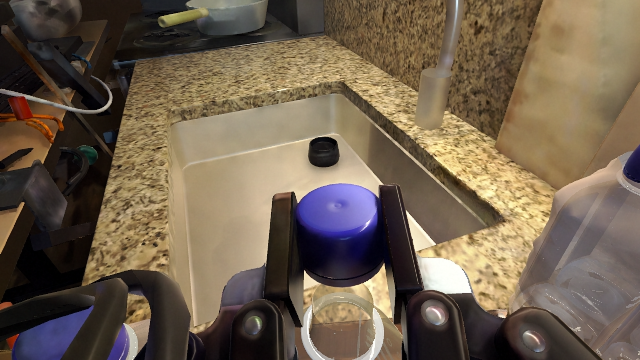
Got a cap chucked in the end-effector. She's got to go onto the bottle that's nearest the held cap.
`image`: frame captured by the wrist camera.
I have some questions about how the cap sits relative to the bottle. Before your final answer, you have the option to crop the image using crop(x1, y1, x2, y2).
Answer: crop(240, 140, 460, 360)
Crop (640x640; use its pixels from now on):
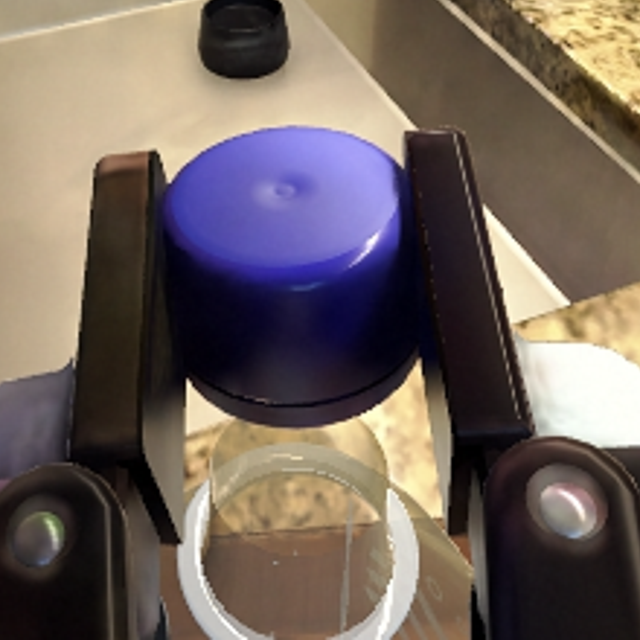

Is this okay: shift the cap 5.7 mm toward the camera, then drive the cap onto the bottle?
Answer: No. Tilt the cap's back end 4° right and 4° toward the camera, pivoting on its leading end. Then make that move, and guide it straight on.
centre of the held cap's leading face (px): [298, 334]
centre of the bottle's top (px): [297, 469]
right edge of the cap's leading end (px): [423, 330]
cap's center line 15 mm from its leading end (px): [289, 238]
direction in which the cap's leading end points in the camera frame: [0.10, 0.84, 0.54]
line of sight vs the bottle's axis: 34°
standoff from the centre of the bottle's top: 19.1 mm
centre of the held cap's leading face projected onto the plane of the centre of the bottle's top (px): [297, 431]
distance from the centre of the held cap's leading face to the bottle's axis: 5.7 mm
